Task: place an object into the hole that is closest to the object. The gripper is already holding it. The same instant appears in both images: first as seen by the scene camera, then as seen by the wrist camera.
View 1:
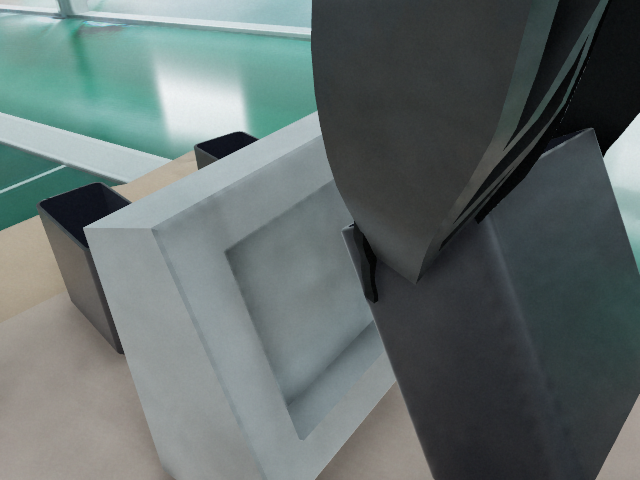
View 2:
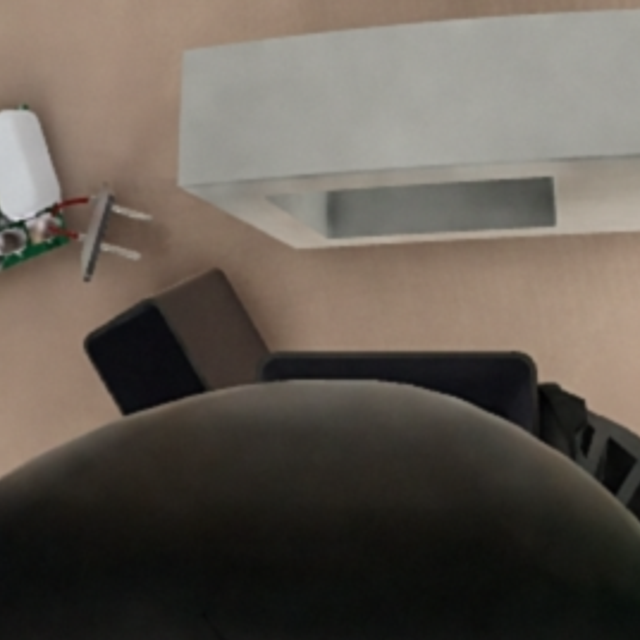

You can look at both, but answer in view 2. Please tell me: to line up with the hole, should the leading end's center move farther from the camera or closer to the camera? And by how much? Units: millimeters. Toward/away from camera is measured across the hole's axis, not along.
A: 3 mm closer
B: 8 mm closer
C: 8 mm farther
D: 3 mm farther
D
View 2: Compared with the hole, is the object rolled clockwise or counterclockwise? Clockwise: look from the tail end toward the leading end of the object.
Clockwise
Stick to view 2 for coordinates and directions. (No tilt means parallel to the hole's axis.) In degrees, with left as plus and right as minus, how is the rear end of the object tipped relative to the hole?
+2°
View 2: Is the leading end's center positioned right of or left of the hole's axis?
Left
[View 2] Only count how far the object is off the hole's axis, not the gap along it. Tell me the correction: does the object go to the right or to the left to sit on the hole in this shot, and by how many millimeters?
To the right, 7 millimeters
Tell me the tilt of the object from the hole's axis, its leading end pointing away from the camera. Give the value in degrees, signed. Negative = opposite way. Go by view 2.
12
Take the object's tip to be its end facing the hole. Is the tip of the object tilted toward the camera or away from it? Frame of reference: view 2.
away
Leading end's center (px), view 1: (454, 301)
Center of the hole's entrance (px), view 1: (339, 288)
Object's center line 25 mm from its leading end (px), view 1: (571, 288)
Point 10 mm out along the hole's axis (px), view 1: (369, 291)
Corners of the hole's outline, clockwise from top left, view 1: (223, 250), (373, 152), (417, 313), (300, 443)
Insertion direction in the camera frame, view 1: [-0.74, -0.02, 0.67]
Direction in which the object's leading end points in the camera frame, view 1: [-0.67, 0.18, 0.73]
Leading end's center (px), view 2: (399, 379)
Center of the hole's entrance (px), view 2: (424, 212)
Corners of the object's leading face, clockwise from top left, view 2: (260, 351), (531, 350), (508, 401), (297, 401)
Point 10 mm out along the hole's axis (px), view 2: (426, 255)
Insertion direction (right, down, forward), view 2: [-0.03, -0.99, 0.11]
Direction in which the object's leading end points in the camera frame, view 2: [0.00, -0.95, 0.32]
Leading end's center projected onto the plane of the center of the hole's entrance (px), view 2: (394, 210)
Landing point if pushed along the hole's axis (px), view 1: (321, 287)
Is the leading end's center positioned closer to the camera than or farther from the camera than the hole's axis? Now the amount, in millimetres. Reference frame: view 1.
Closer, 7 mm
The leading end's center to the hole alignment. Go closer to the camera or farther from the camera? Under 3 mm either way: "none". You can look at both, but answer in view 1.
Farther
